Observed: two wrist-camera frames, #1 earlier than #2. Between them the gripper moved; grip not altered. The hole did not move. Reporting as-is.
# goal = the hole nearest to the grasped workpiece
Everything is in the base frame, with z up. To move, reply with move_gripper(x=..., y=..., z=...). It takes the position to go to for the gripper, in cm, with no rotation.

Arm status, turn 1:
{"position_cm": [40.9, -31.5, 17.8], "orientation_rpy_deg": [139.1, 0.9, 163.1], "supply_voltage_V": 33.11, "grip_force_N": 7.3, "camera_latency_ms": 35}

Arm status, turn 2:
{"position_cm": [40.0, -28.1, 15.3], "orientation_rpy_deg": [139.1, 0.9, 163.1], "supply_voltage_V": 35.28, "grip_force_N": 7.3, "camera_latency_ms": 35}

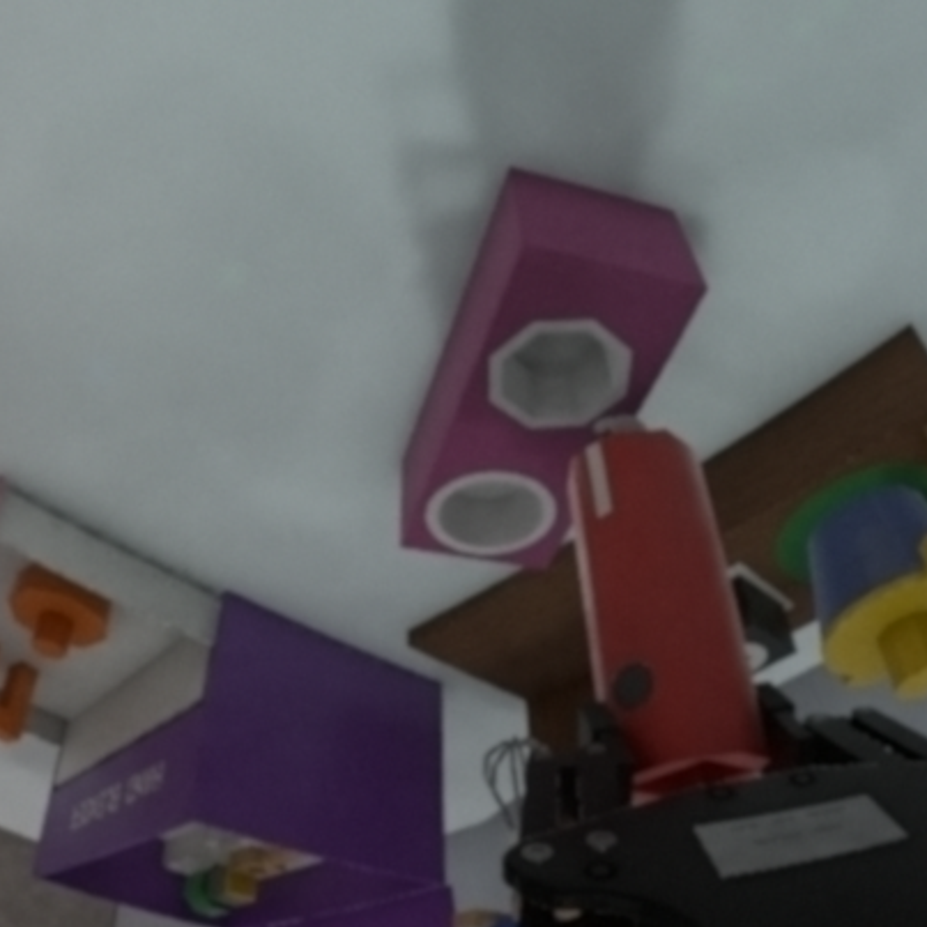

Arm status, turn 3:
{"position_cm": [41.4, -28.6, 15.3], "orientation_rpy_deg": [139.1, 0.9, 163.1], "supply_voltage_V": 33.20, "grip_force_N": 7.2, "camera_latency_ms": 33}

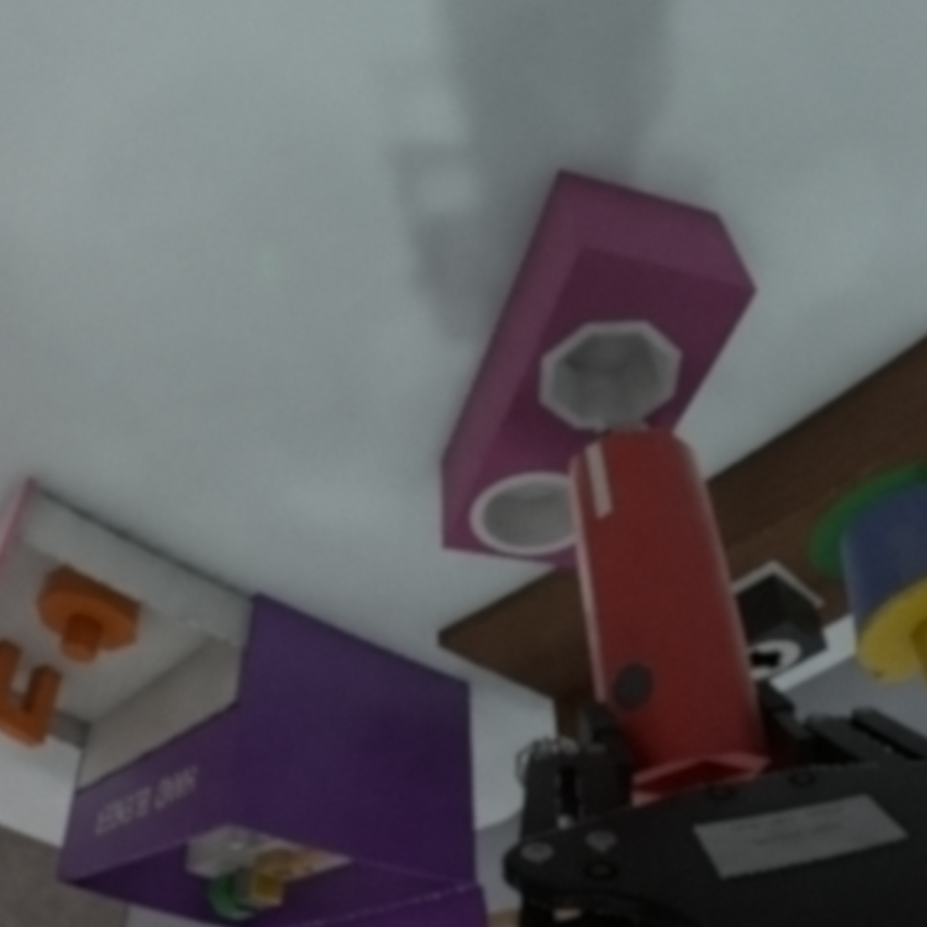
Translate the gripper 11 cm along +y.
move_gripper(x=41.4, y=-17.6, z=15.3)

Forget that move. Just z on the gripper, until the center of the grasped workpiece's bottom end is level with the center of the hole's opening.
move_gripper(x=41.4, y=-28.6, z=13.2)

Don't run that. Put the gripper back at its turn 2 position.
move_gripper(x=40.0, y=-28.1, z=15.3)
